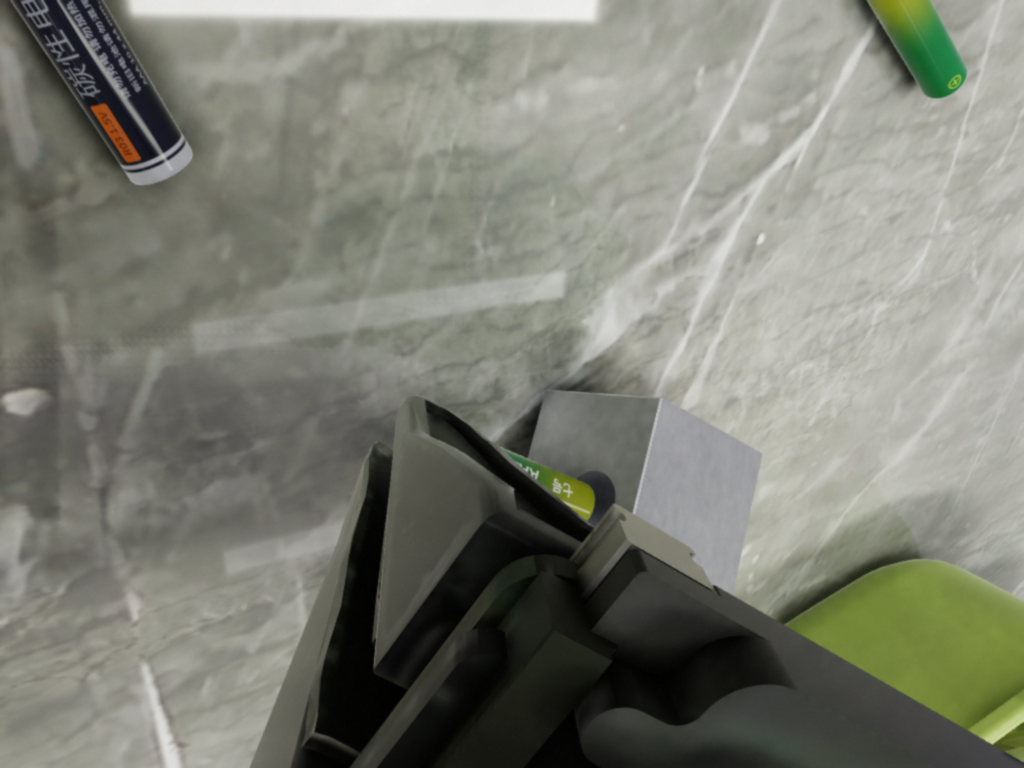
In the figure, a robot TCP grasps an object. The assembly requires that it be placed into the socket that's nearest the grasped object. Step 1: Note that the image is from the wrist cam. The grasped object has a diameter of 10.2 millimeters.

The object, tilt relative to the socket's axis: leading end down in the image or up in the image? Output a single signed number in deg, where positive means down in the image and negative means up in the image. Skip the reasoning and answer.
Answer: 1.7
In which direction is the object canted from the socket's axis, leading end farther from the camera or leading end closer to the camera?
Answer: closer
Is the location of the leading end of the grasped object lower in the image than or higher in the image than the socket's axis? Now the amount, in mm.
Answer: 2 mm lower
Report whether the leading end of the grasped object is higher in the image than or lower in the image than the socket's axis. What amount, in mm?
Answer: 2 mm lower
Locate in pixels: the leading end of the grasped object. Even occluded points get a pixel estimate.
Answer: x=579, y=506
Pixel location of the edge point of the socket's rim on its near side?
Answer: x=613, y=509
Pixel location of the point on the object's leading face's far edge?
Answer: x=565, y=501
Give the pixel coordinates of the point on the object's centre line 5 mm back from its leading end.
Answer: x=562, y=499
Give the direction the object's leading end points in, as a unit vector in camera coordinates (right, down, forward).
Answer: [0.76, 0.37, 0.54]
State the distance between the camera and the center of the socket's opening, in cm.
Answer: 18.1 cm
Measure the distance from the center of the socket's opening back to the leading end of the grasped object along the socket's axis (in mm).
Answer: 3
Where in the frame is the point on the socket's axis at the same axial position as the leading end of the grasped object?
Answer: x=582, y=498
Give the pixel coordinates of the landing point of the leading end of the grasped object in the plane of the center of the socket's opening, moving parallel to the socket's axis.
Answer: x=587, y=508
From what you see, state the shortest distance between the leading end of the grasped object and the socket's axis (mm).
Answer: 2
